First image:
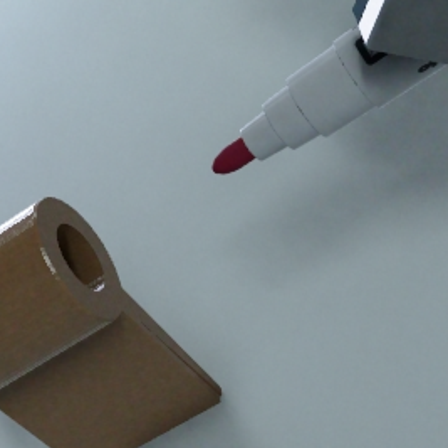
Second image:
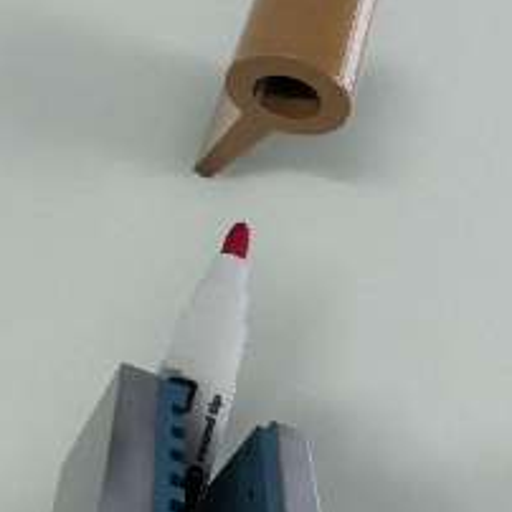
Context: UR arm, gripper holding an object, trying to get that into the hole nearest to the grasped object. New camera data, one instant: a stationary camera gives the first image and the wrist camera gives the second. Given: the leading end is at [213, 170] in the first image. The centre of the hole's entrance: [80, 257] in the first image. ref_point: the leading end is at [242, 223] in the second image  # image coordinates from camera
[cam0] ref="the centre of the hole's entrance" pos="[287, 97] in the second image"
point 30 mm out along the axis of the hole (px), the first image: [227, 164]
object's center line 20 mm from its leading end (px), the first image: [318, 100]
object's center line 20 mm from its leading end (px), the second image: [209, 333]
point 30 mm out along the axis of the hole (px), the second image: [243, 238]
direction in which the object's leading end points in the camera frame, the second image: [0.28, -0.93, 0.23]
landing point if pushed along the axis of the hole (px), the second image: [284, 91]
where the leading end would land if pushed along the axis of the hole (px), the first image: [76, 257]
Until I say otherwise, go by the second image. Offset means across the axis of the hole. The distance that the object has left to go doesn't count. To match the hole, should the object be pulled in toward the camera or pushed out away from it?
Pushed out
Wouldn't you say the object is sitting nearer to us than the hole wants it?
Yes
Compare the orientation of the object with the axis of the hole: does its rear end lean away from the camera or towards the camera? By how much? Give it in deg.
1.5 degrees towards
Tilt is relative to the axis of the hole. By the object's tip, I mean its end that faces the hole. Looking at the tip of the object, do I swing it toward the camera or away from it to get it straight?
Toward
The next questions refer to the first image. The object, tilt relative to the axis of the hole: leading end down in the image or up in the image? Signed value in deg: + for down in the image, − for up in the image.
1.5
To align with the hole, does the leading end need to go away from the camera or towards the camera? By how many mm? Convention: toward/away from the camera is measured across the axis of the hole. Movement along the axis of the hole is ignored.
2 mm away
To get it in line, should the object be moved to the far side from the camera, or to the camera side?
To the far side from the camera, 2 mm.
